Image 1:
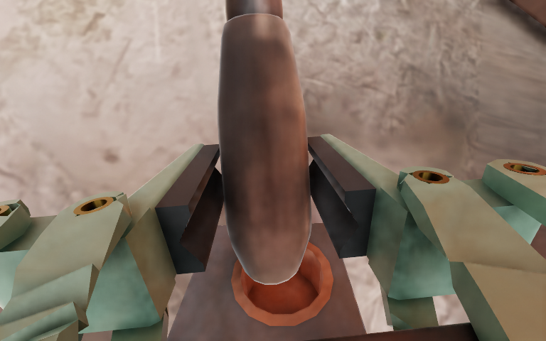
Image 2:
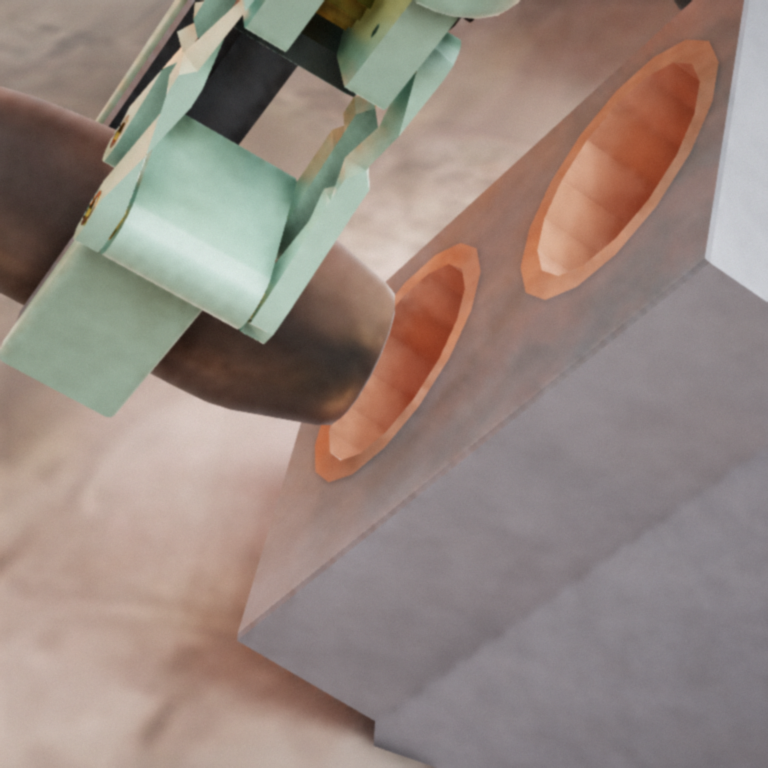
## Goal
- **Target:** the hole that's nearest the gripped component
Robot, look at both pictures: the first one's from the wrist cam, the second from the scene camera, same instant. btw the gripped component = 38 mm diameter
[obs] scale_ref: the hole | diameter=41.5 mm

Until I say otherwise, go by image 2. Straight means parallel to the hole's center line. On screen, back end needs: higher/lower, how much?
Higher, 7°
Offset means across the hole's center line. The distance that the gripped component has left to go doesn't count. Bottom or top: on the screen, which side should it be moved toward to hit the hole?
top
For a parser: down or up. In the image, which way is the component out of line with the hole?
down
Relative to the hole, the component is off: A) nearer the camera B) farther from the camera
A
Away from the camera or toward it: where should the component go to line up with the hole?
Away from it
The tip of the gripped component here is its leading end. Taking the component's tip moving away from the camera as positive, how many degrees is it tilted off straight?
-6°
